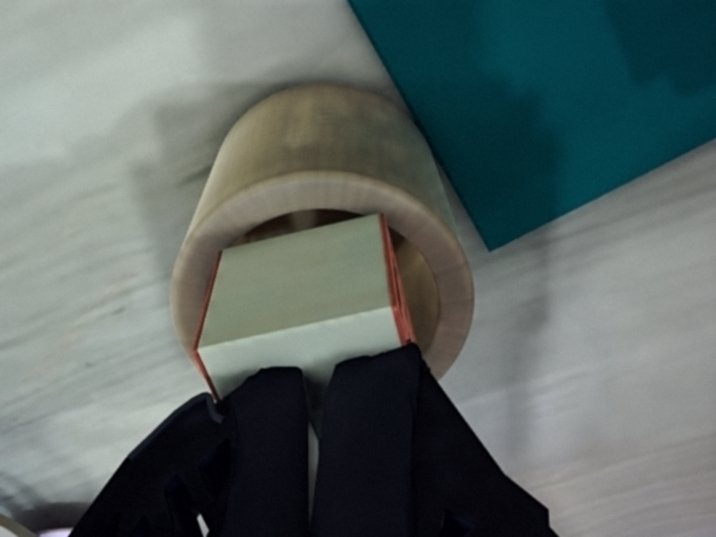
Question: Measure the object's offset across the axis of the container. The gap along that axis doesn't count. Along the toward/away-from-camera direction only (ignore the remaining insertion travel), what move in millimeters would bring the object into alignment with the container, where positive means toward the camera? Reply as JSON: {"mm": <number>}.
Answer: {"mm": -4.9}

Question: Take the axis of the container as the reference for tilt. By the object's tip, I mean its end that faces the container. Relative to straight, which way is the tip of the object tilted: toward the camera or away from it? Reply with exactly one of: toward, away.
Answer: toward

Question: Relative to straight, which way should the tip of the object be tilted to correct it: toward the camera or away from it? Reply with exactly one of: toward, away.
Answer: away

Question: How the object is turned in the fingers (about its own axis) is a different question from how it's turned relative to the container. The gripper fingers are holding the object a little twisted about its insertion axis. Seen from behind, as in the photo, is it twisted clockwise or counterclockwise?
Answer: Counterclockwise

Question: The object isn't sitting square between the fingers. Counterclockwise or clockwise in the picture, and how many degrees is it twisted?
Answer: Counterclockwise, 7.7°
